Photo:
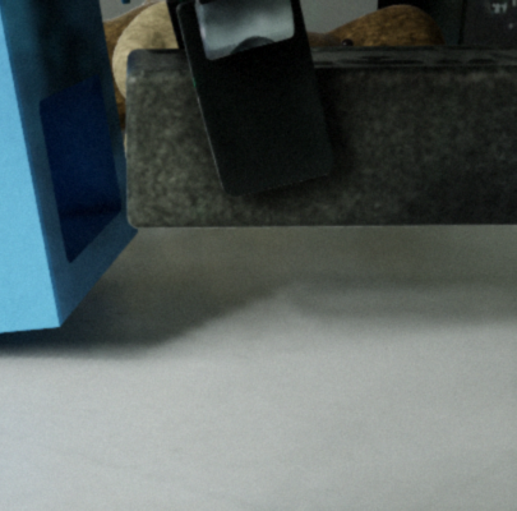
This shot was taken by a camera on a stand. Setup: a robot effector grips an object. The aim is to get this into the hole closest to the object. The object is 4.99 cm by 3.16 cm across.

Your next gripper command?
Tilt the object's rear end 7° up in the image and 13° towards the camera, pivoting on its leading end. Move the object 5.1 mm down in the image and 1.4 mm away from the camera. Then push it straight in.
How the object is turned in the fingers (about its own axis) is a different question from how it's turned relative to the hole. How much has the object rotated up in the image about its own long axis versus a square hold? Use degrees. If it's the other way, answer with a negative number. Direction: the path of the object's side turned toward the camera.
0
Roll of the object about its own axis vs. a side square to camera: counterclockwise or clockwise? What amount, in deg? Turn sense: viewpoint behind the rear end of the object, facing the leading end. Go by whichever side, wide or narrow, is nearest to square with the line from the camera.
9° counterclockwise
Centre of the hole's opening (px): [84, 161]
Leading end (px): [127, 132]
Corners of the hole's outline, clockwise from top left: [37, 101], [99, 73], [122, 209], [67, 266]
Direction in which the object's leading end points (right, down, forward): [-1.00, 0.01, 0.03]
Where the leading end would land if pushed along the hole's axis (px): [79, 139]
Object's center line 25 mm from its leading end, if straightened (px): [241, 116]
